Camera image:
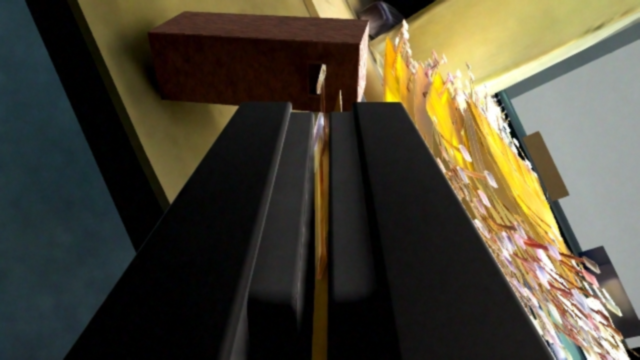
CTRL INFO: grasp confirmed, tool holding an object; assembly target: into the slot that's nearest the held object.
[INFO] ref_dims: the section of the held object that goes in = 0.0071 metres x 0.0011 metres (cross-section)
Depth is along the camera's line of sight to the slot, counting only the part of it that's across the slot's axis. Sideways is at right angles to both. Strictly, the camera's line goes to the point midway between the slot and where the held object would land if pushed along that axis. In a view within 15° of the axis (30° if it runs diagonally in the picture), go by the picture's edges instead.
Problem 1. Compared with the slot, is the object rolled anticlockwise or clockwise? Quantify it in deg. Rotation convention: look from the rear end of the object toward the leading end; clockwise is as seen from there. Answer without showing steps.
14° clockwise
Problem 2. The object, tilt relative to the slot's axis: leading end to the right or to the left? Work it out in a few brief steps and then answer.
Leading end at (321, 75)
50 mm back along its center line: (320, 157)
If it were straight, that would be at (279, 157)
The difference has a component of 36.7 px to the right
At about 4.66 px/mm, that's 36.7 / 4.66 = 7.9 mm
Its rear end leans asin(7.9 / 50) = 9° that way, so its leading end points to the left
Answer: left
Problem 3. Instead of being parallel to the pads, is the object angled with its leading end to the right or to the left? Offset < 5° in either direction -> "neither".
neither
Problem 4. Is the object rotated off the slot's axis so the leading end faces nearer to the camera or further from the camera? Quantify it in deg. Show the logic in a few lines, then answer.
Leading end at (321, 75)
50 mm back along its center line: (320, 157)
If it were straight, that would be at (279, 157)
The difference has a component of 16.6 px nearer to the camera
At about 3.9 px/mm, that's 16.6 / 3.9 = 4.3 mm
Its rear end leans asin(4.3 / 50) = 5° that way, so its leading end points further from the camera
Answer: 5° further
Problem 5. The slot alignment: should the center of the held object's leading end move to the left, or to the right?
left
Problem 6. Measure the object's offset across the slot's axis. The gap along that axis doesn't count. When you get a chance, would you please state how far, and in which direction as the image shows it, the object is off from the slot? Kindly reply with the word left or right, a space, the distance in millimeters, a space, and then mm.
right 1.1 mm
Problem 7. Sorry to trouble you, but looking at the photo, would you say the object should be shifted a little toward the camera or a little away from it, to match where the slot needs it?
away
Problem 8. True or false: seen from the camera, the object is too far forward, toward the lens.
True
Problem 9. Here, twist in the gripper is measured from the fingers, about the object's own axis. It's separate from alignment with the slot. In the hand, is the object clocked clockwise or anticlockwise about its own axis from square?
clockwise
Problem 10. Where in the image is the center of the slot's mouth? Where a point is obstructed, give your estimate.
(314, 79)
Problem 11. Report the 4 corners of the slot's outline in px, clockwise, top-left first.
(308, 63), (321, 64), (321, 95), (308, 94)
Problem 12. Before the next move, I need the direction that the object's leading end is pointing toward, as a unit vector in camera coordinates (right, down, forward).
[0.00, -0.55, 0.84]
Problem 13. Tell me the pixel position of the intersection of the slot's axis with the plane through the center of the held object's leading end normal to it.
(314, 80)
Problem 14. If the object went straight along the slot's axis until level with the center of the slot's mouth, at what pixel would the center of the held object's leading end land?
(321, 73)
